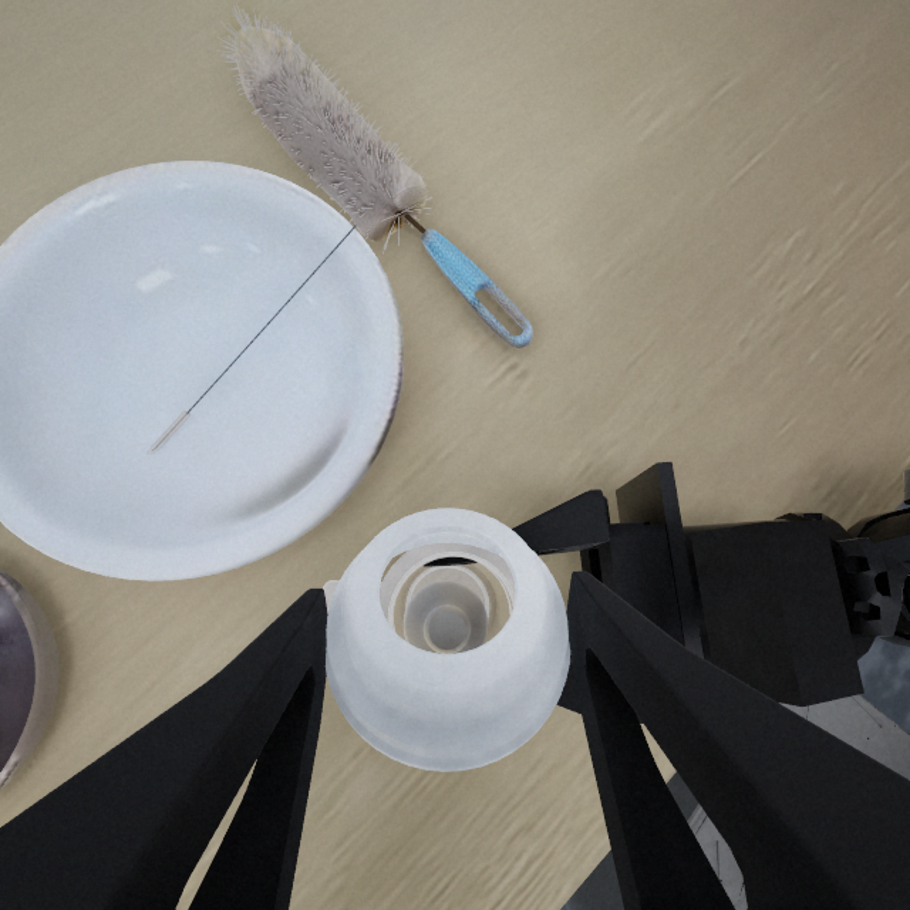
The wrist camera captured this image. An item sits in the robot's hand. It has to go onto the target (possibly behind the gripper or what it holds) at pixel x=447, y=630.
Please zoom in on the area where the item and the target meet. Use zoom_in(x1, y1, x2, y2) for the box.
zoom_in(200, 370, 610, 780)
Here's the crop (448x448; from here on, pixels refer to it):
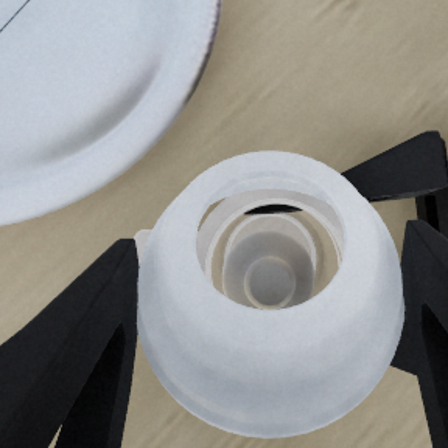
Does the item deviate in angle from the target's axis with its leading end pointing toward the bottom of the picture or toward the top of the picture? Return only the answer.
down
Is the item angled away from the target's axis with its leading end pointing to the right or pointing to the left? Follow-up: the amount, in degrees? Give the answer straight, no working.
1° right
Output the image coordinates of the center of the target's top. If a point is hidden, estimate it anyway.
[270, 284]
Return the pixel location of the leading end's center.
[270, 290]
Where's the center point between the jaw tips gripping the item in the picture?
[270, 253]
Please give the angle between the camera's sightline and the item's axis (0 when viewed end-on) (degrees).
22
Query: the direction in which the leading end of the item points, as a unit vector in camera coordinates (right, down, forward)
[-0.01, 0.65, 0.76]
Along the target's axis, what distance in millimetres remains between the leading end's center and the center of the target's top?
Unclear when looking along the axis: probably 10 to 26 mm. A side view would help.
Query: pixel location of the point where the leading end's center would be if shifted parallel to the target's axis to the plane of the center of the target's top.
[268, 281]
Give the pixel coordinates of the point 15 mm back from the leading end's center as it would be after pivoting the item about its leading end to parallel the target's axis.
[271, 298]
